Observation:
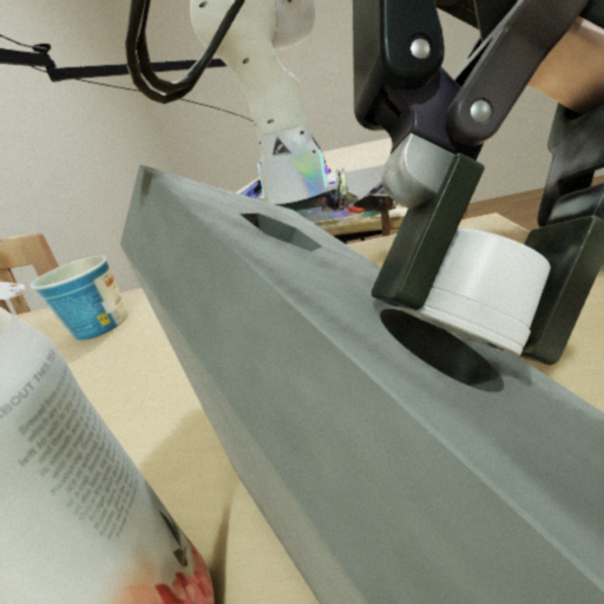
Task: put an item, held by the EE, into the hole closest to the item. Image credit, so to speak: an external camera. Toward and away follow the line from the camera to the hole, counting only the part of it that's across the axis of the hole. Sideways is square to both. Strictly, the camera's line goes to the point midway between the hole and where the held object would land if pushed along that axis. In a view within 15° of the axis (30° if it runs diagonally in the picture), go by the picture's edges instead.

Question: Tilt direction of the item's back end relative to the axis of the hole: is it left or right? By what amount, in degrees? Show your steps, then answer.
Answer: Leading end at [452, 329]
20 mm back along its center line: [483, 261]
If it were straight, that would be at [497, 264]
The difference has a component of 14.1 px left
At about 4.2 px/mm, that's 14.1 / 4.2 = 3.4 mm
Its back end leans asin(3.4 / 20) = 10° that way, so its leading end points right
=> Left, 10°
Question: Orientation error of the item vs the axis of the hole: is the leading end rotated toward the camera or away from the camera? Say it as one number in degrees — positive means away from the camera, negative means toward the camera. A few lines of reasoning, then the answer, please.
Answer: If it were straight, the item would be seen about 77° from end-on
It's seen about 93° from end-on
Its back end leans 93 - 77 = 16° away from the camera, so its leading end points toward the camera
=> -16
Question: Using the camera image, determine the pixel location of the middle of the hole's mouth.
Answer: [439, 345]
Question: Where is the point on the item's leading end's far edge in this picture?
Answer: [453, 333]
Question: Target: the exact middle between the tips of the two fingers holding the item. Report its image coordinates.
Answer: [454, 328]
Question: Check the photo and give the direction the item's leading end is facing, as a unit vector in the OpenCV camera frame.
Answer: [-0.39, 0.92, 0.04]
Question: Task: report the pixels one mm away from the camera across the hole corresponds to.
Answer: 1.0
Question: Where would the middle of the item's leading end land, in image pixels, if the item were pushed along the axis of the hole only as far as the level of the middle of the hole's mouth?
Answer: [441, 346]
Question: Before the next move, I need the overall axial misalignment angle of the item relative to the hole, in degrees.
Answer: 19°
